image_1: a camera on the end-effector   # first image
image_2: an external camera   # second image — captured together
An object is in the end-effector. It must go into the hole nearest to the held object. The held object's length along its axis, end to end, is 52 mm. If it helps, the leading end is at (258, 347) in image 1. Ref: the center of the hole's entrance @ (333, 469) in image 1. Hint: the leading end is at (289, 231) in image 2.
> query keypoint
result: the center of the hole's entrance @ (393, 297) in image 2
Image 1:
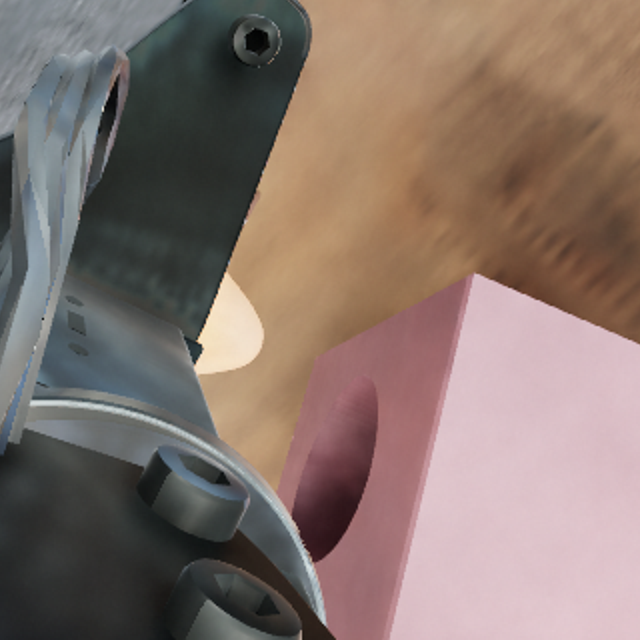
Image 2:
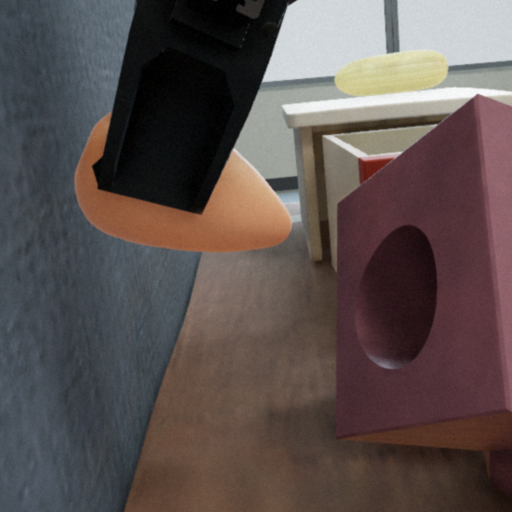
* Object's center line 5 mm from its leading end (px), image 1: (233, 336)
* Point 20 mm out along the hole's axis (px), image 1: (233, 428)
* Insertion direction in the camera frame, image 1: [0.91, 0.39, 0.10]
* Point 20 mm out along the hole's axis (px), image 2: (321, 283)
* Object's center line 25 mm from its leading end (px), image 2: (197, 195)
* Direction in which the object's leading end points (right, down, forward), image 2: [0.86, 0.35, 0.36]
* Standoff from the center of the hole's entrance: 24.0 mm
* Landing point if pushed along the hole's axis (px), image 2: (369, 249)
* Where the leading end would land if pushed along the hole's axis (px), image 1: (385, 400)
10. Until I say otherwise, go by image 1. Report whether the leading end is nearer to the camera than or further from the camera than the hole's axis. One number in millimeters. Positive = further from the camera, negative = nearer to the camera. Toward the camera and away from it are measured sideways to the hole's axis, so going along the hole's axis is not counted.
-12.9
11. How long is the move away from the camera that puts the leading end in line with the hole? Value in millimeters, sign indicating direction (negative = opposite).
12.9
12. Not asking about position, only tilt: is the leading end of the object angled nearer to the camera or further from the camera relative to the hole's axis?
Further
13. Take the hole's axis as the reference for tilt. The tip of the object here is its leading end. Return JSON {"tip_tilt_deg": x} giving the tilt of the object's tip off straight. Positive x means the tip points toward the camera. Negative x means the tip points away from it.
{"tip_tilt_deg": -9}
